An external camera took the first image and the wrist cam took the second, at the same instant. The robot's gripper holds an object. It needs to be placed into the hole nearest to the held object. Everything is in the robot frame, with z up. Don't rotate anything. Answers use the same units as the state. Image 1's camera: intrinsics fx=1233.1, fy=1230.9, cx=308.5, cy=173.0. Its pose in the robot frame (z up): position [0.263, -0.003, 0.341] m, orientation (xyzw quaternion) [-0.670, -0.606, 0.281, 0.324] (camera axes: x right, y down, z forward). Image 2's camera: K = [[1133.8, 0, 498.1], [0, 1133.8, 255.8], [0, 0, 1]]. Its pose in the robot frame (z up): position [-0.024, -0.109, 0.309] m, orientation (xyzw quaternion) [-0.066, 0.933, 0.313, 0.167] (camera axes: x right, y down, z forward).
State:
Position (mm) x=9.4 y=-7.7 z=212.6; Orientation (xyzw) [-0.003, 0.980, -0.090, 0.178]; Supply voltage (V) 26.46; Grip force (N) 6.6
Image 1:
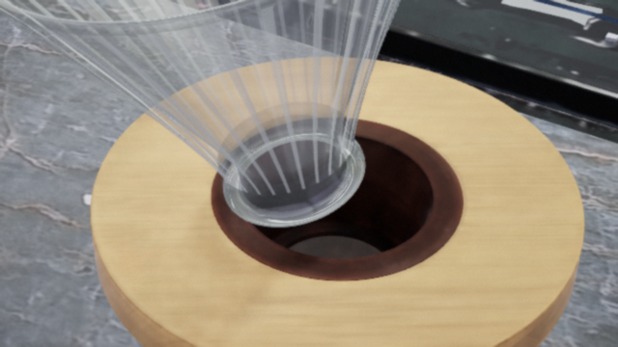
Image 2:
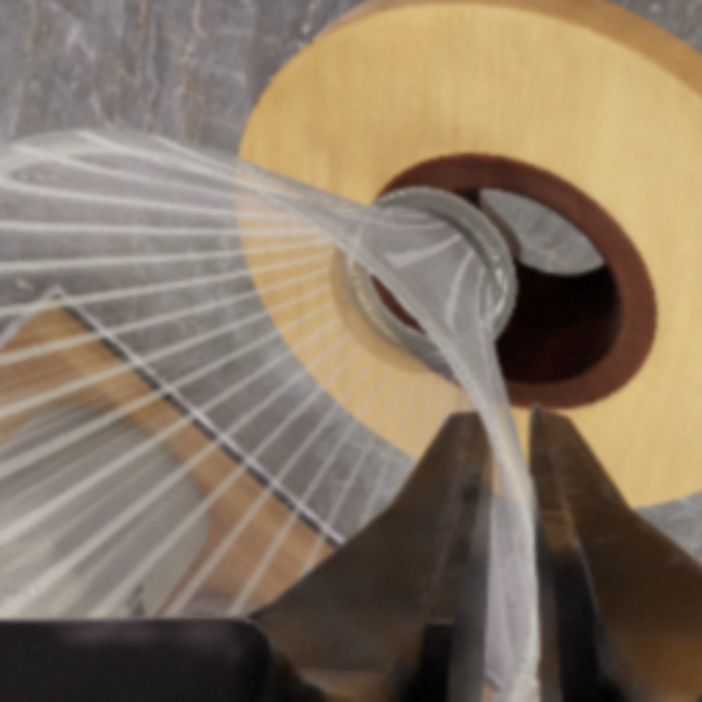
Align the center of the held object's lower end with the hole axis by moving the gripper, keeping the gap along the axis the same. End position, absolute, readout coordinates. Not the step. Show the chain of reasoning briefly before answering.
Now at x=9.4 y=-7.7 z=212.6
Move by x=-9.3 y=11.4 z=0.0
x: 9.4 - 9.3 = 0.1
y: -7.7 + 11.4 = 3.7
z: 212.6 + 0.0 = 212.6
=> x=0.1 y=3.7 z=212.6
